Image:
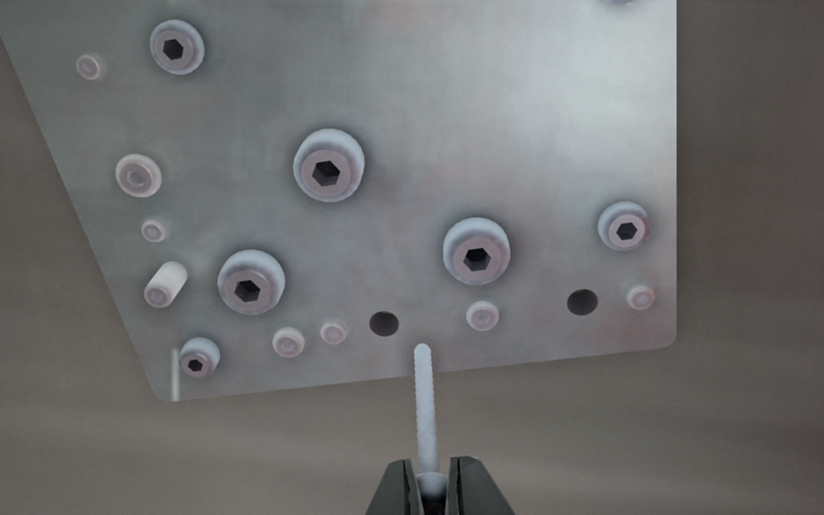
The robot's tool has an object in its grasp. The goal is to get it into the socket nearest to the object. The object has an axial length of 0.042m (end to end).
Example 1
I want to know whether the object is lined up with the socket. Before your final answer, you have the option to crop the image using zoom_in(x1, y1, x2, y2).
zoom_in(340, 270, 530, 460)
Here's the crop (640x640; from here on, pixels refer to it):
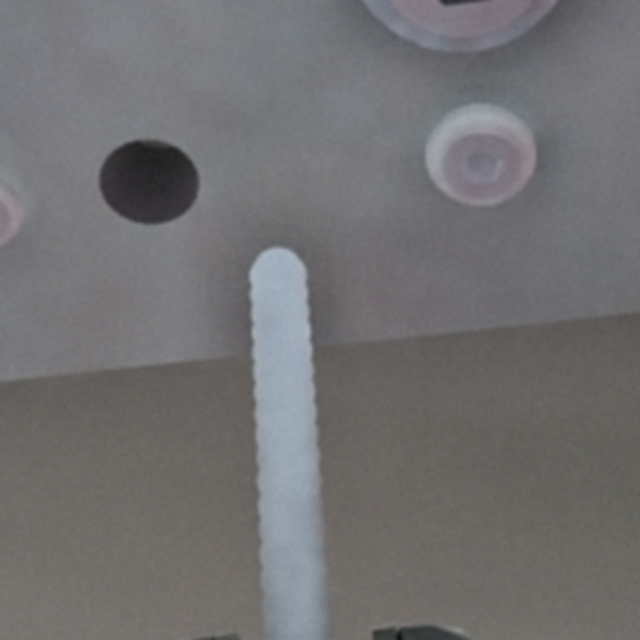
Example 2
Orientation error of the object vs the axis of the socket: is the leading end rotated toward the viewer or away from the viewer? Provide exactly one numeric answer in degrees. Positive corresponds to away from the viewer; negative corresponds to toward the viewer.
1
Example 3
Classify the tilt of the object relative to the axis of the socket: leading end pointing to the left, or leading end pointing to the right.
left
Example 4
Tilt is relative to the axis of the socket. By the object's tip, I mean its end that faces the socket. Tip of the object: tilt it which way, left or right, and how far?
3° to the right
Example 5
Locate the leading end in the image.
(277, 267)
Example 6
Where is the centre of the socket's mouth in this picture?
(149, 182)
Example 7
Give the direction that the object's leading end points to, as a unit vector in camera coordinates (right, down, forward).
[-0.02, -0.44, 0.90]
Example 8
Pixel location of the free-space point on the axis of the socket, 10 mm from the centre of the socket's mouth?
(136, 276)
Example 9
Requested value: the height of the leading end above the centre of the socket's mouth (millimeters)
8.4 mm
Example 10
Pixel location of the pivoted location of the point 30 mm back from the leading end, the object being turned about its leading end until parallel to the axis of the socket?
(262, 636)
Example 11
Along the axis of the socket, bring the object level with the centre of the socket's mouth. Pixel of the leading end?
(281, 188)
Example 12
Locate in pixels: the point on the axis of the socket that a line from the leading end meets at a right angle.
(138, 260)
